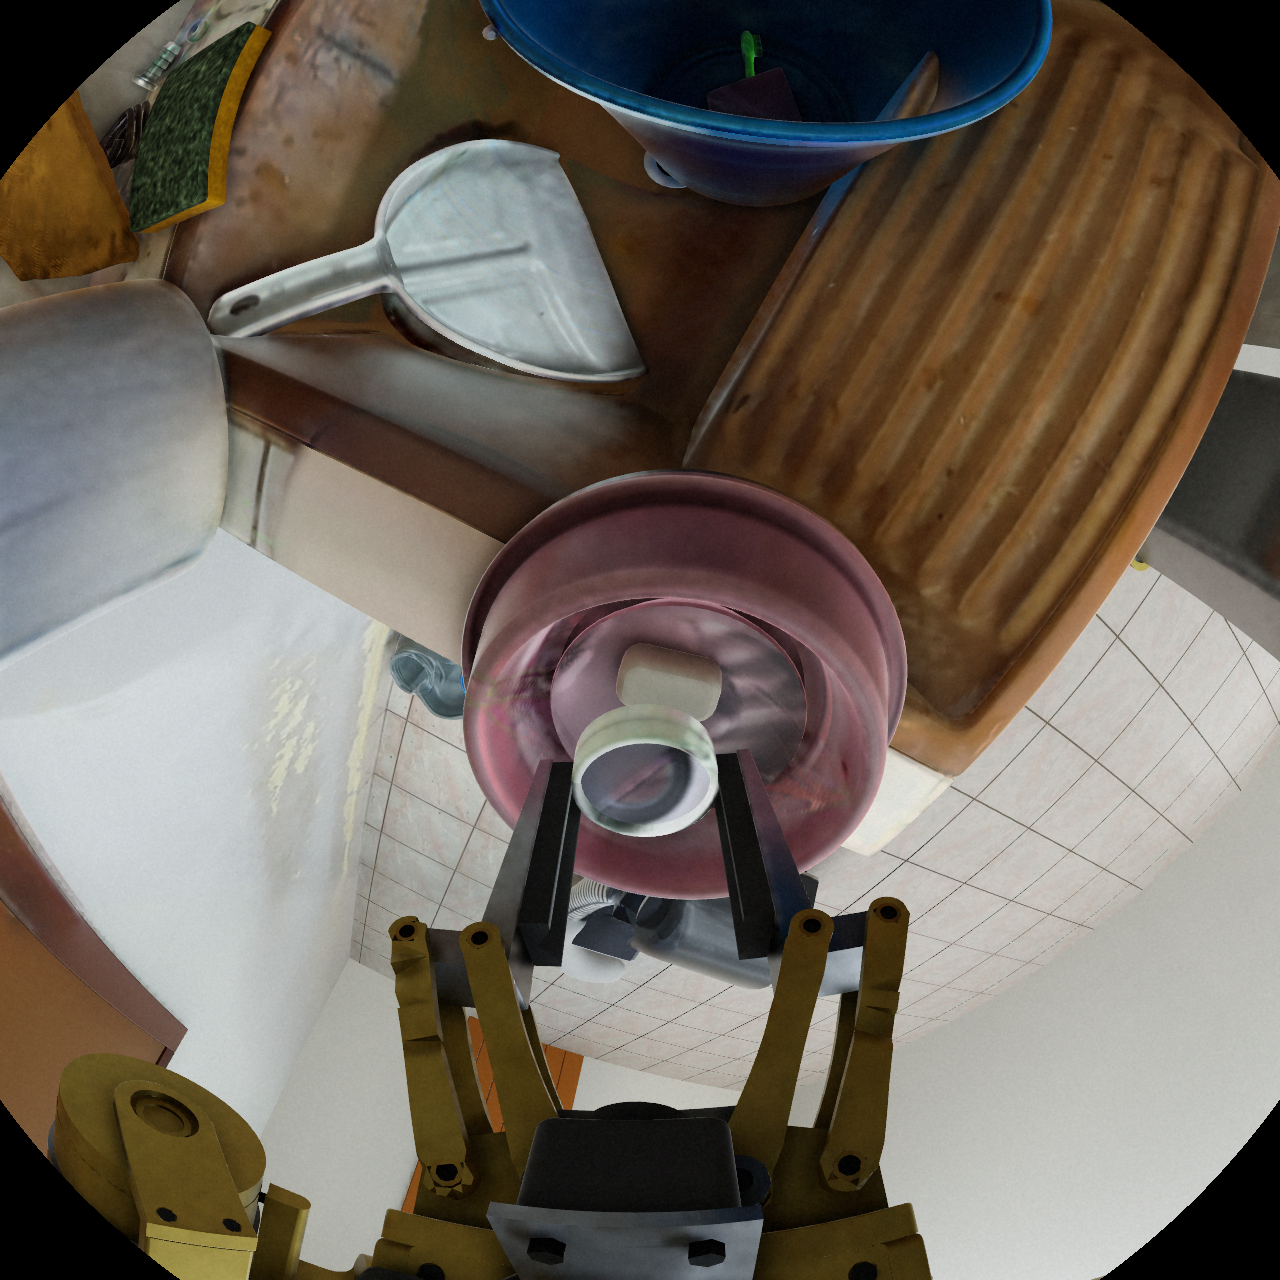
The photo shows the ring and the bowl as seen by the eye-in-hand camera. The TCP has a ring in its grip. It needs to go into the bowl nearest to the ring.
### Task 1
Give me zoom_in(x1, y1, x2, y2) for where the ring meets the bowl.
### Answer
zoom_in(160, 170, 930, 940)
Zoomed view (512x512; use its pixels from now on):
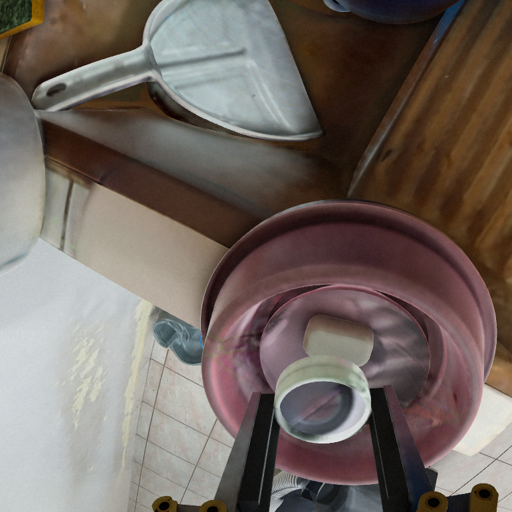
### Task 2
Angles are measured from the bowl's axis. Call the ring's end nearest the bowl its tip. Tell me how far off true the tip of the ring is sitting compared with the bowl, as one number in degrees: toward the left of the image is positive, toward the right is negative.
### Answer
7.9°
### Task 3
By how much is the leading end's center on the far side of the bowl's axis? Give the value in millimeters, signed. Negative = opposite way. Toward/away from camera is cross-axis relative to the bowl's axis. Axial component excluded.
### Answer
-17.8
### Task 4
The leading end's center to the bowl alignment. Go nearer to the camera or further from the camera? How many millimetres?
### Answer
further, 17.8 mm
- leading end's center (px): (322, 390)
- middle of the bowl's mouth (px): (338, 405)
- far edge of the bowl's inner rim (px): (323, 479)
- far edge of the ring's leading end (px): (317, 421)
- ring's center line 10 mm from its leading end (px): (322, 404)
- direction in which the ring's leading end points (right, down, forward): [0.00, -0.51, 0.86]
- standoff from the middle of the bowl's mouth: 9.8 mm
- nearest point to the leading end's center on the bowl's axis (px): (336, 417)
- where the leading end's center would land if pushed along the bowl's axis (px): (325, 379)
